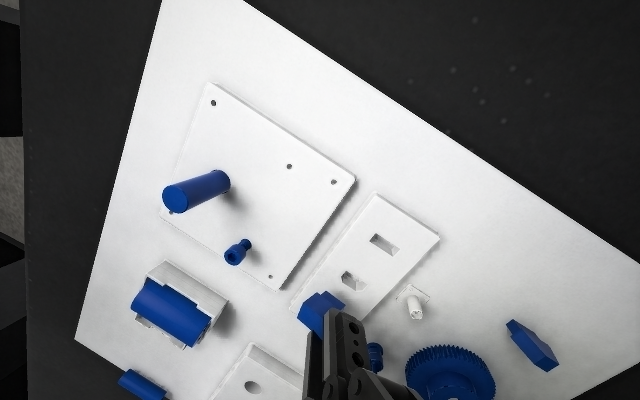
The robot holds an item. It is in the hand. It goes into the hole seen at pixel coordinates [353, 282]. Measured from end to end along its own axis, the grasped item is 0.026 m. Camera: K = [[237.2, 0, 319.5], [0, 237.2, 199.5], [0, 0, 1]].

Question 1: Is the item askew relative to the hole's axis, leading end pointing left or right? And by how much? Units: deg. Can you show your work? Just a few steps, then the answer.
Leading end at [333, 302]
20 mm back along its center line: [318, 316]
If it were straight, that would be at [329, 325]
The difference has a component of 12.0 px left
At about 1.65 px/mm, that's 12.0 / 1.65 = 7.3 mm
Its rear end leans asin(7.3 / 20) = 21° that way, so its leading end points right
=> right, 21°
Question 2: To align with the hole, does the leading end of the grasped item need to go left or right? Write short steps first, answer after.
Leading end at [333, 302], hole at [353, 282]
Gap along the axis ≈ 13.5 mm
Pushed straight in, it lands at [335, 289]
Its miss has a component of 16.0 px left
Scale that way ≈ 1.39 px/mm
Offset = 16.0 / 1.39 = 11.5 mm
=> right
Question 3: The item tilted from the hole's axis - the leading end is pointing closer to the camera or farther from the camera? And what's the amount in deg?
farther, 11°
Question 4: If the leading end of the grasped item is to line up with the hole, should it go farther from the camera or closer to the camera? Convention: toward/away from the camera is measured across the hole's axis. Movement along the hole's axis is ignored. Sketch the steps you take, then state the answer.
Leading end at [333, 302], hole at [353, 282]
Gap along the axis ≈ 13.5 mm
Pushed straight in, it lands at [335, 289]
Its miss has a component of 9.7 px farther from the camera
Scale that way ≈ 1.15 px/mm
Offset = 9.7 / 1.15 = 8.4 mm
=> closer
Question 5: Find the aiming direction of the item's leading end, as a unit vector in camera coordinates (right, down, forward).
[0.51, -0.06, 0.86]
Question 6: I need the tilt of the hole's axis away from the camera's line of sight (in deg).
37°
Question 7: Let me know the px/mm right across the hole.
1.4
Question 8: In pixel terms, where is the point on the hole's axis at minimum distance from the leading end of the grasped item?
[351, 295]
